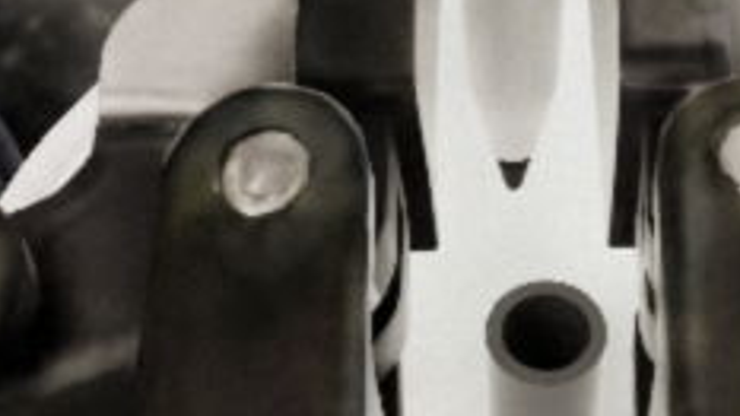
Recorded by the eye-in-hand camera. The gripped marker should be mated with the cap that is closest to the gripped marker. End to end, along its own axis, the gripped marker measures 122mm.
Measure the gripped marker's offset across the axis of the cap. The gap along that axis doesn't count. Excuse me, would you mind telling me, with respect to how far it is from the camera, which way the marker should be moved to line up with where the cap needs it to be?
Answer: Farther from the camera

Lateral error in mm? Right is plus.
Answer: -3 mm

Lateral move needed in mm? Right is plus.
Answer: 3 mm
